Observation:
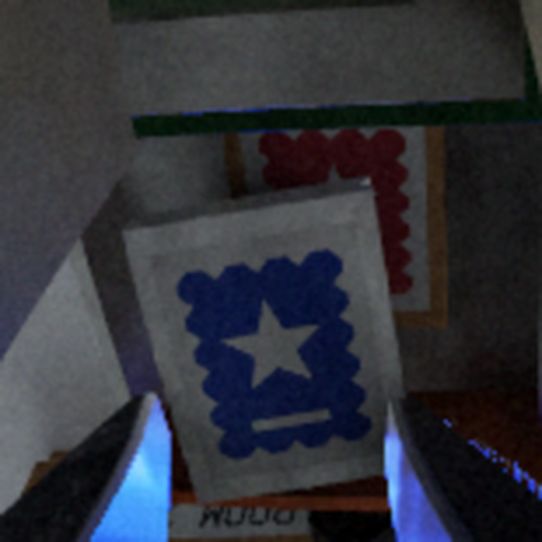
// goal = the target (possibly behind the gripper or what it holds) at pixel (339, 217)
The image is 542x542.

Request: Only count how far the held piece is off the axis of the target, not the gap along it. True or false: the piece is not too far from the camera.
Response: False

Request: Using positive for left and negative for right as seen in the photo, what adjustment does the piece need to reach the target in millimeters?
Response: -4.2 mm

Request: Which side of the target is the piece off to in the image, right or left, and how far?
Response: Left, 4.2 mm

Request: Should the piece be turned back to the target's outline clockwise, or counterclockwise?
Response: clockwise

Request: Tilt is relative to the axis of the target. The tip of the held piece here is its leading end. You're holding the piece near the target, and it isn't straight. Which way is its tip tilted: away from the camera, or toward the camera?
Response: away

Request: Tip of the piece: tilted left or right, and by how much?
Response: Left by 7°

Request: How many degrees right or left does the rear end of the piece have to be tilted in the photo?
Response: 7° left.

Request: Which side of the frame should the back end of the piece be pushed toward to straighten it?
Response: Left
